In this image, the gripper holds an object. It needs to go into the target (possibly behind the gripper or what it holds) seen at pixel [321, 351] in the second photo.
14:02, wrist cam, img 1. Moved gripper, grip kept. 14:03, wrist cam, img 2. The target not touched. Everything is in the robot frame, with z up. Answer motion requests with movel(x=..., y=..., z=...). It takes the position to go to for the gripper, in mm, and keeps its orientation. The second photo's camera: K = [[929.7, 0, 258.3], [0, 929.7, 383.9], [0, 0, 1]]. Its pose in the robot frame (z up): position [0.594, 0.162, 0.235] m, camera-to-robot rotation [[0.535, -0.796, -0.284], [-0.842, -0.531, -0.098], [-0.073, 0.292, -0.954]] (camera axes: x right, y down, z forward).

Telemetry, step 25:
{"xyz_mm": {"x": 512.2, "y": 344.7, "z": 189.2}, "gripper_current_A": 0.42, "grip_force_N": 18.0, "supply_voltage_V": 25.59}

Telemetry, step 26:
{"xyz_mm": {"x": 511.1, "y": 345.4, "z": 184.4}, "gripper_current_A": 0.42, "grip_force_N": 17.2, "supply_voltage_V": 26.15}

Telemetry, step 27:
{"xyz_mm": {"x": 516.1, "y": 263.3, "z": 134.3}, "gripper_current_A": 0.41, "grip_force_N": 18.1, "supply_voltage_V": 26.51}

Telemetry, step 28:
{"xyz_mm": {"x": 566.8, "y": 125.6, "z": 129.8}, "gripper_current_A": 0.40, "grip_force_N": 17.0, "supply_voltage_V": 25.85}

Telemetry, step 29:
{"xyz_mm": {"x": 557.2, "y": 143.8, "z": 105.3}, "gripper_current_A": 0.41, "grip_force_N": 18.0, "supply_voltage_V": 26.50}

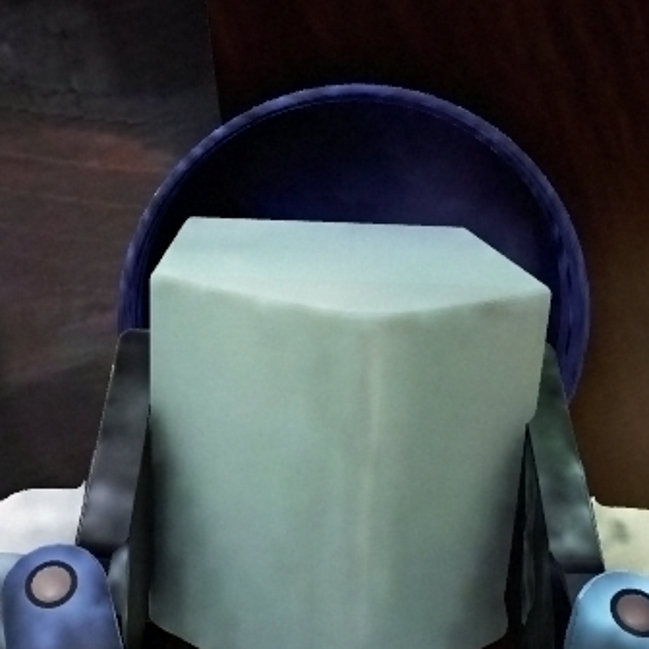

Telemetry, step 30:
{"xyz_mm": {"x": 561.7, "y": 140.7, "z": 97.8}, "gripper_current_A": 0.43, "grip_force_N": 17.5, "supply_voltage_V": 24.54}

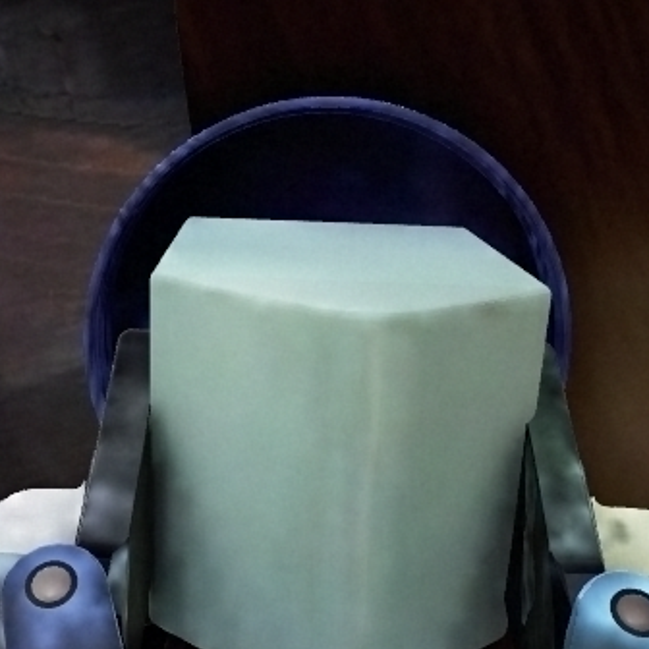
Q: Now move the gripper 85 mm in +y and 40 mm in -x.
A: movel(x=521.7, y=225.7, z=97.8)
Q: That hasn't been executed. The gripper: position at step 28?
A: {"x": 566.8, "y": 125.6, "z": 129.8}
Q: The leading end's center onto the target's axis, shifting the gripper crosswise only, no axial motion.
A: movel(x=562.2, y=140.3, z=97.8)
